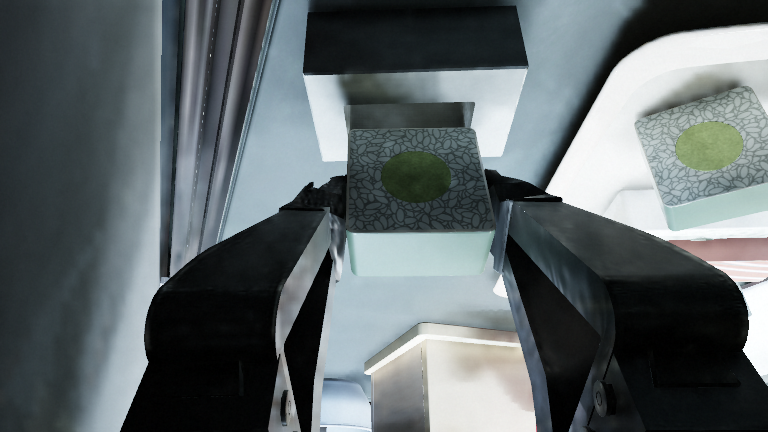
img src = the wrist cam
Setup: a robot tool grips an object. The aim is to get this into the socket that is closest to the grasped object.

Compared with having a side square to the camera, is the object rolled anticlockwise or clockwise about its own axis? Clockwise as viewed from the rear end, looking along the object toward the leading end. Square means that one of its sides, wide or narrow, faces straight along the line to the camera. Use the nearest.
clockwise

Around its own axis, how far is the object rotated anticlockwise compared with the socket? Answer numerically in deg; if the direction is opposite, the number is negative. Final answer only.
-1

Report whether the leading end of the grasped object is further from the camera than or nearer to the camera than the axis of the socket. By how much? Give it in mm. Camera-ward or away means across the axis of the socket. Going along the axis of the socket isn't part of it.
further, 2 mm

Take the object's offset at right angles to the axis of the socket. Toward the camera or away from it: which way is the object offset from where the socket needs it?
Away

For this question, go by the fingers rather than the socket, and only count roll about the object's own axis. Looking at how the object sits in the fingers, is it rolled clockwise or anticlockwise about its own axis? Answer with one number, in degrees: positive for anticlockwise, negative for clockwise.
0

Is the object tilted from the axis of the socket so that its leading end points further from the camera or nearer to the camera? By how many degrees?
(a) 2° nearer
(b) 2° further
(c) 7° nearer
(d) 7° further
d

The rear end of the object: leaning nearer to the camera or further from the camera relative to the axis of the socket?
nearer

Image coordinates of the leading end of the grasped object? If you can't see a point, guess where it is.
[410, 151]

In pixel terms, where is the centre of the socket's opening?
[408, 128]

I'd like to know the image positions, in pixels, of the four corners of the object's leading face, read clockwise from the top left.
[348, 128], [475, 125], [466, 172], [352, 174]

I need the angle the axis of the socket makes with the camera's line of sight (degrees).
51°

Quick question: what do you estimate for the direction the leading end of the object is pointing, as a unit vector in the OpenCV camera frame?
[-0.01, -0.80, 0.60]

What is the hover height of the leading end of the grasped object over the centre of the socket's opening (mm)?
8 mm

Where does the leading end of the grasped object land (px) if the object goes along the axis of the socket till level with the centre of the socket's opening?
[409, 131]

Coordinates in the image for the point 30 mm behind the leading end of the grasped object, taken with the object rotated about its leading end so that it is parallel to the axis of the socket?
[415, 240]
